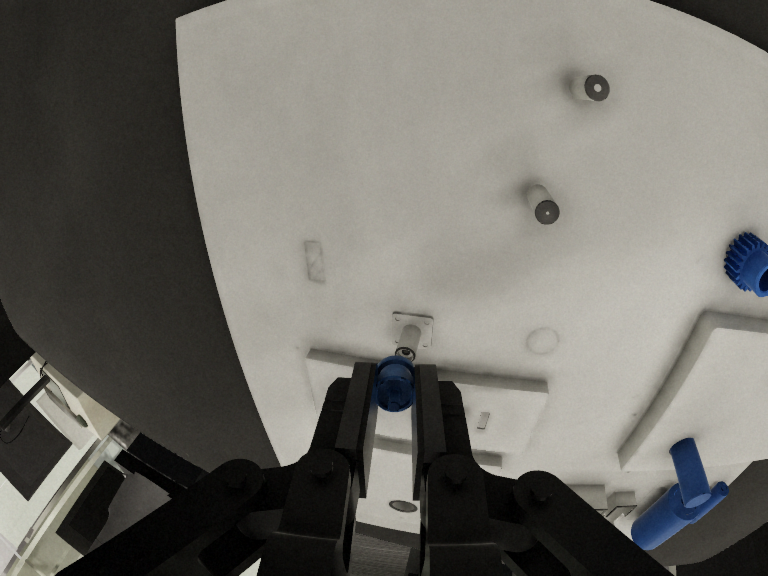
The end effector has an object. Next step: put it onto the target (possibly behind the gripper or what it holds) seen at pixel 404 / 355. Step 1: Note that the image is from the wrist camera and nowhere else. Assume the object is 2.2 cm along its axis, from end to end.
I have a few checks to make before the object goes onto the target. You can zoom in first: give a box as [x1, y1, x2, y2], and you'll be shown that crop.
[310, 260, 480, 430]
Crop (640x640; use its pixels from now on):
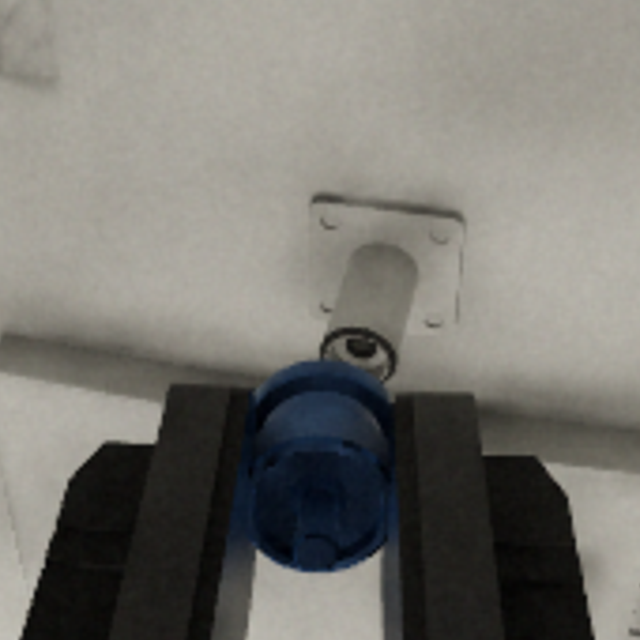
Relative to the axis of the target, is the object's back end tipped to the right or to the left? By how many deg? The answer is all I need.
right, 6 degrees
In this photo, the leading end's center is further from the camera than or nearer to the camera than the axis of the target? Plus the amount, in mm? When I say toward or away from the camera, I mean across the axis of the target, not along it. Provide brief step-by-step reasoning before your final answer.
Leading end at (322, 427), target at (357, 360)
Gap along the axis ≈ 17.8 mm
Pushed straight on, it lands at (359, 306)
Its miss has a component of 52.6 px nearer to the camera
Scale that way ≈ 7.15 px/mm
Offset = 52.6 / 7.15 = 7.4 mm
So: nearer, 7.4 mm
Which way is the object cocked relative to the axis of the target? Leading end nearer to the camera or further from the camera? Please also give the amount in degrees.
further, 20 degrees
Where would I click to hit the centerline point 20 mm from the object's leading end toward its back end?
(314, 539)
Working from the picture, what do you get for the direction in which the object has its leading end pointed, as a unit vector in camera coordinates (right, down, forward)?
[0.06, -0.22, 0.97]
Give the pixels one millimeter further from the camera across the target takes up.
6.9
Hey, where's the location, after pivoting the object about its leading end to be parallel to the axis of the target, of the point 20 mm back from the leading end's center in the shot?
(269, 594)
